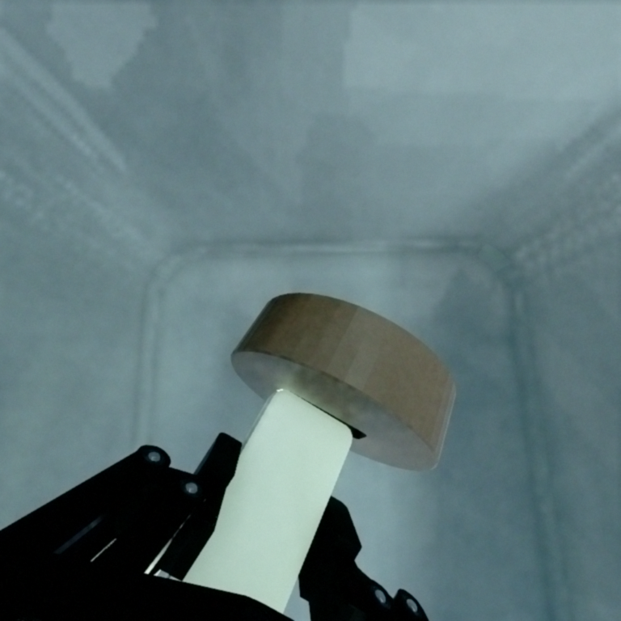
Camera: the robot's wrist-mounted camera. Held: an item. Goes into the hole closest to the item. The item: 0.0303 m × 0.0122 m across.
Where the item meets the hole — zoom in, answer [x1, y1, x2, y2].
[190, 331, 480, 621]
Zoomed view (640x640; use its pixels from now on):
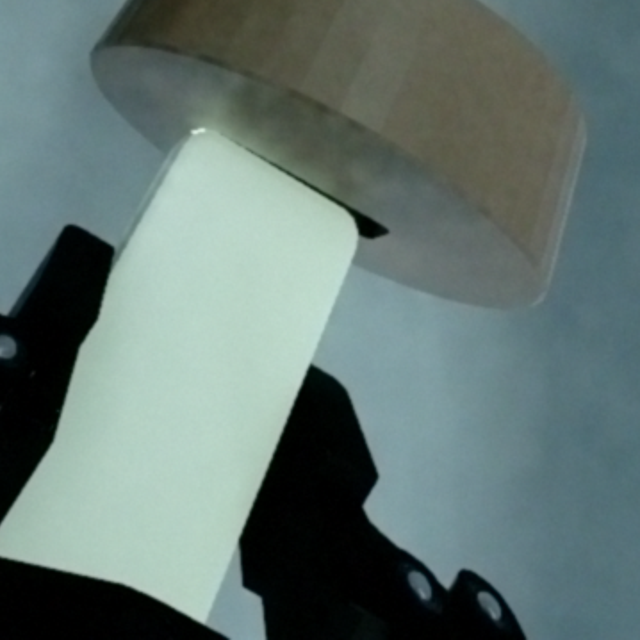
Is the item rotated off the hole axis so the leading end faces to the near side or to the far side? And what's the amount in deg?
near side, 0.8°
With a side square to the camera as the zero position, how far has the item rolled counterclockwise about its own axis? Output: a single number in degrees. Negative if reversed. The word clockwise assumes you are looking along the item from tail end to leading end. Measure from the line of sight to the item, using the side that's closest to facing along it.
-11.7
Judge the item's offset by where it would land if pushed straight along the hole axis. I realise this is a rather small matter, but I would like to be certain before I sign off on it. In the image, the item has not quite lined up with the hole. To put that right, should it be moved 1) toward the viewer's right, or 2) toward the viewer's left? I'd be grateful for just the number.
1
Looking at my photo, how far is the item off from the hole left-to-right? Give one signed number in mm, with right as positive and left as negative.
-3.7 mm
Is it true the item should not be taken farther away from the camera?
No
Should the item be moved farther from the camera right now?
Yes
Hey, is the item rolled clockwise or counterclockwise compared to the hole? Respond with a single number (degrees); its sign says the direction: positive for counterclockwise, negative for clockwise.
-8.2
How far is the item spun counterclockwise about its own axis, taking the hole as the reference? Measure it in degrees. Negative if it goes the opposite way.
-8.2
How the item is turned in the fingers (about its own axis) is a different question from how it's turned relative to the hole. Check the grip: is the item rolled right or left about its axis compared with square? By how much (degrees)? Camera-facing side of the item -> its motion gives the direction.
left, 3.2°
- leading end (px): (272,173)
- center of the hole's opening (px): (292,186)
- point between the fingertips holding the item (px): (173,372)
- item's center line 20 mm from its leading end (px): (209,302)
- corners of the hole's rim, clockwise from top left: (210,127), (393,231), (368,240), (204,146)
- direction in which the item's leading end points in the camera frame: [0.45, -0.76, 0.47]
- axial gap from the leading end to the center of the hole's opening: 0.0008 m
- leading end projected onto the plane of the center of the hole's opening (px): (275,168)
